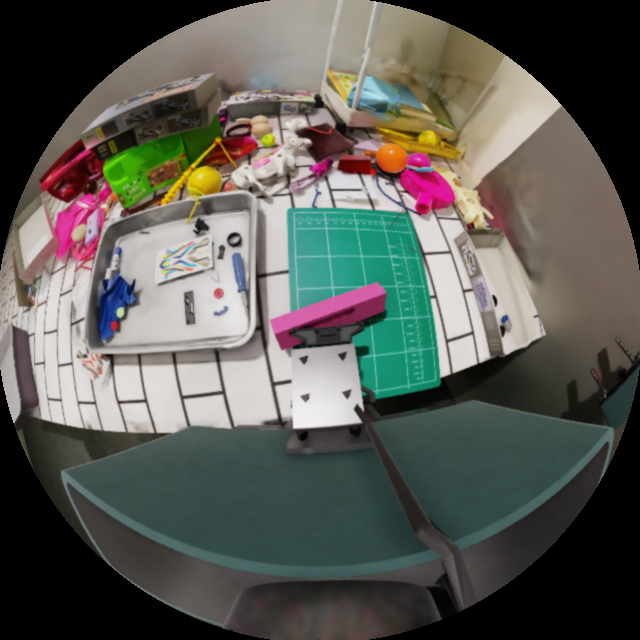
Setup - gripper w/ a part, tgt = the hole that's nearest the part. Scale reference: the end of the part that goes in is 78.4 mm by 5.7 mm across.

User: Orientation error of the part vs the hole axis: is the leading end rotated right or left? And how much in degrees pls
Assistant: right, 19°

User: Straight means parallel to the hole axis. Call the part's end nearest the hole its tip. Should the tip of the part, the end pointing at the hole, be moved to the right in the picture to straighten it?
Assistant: No

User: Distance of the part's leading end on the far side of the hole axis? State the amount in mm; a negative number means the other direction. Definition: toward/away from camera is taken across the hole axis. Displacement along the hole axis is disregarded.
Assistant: -10

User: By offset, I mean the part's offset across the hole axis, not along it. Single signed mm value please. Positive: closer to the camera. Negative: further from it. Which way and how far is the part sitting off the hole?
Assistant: 10

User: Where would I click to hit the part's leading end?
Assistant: (327, 326)

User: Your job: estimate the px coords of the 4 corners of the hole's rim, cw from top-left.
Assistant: (288, 331), (354, 307), (354, 312), (289, 336)

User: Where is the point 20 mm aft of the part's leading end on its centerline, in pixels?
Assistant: (328, 341)

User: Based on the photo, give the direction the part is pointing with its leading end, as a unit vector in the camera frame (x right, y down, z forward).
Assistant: [-0.04, -0.74, 0.67]

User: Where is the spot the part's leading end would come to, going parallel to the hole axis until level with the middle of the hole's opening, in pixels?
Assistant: (321, 316)

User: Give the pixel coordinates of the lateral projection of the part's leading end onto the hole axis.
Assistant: (327, 331)
